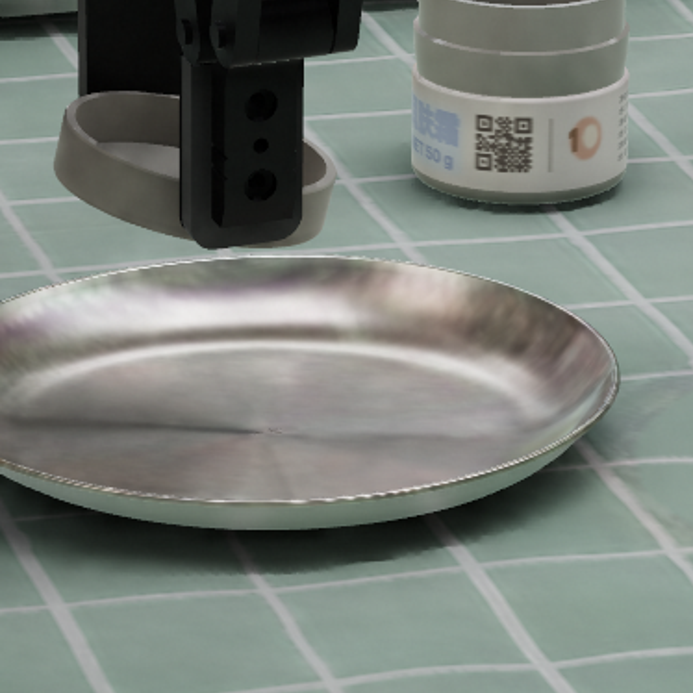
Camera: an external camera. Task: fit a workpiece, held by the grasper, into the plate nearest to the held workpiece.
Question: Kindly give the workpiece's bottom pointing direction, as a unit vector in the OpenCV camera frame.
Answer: [-0.25, 0.92, 0.30]

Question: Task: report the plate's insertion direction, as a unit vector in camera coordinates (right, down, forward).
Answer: [-0.03, 0.95, 0.32]

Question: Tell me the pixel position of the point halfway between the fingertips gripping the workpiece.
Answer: (188, 160)

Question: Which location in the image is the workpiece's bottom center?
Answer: (188, 196)

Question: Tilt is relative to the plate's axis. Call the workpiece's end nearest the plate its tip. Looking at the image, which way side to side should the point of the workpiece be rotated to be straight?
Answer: Right

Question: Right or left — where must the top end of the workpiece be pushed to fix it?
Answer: It must be pushed to the left.

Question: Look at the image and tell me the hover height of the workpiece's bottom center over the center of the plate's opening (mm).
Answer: 38.2

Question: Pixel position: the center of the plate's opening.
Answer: (260, 377)

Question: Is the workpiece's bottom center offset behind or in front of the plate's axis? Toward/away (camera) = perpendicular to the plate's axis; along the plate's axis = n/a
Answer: in front

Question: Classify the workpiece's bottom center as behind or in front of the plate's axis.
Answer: in front
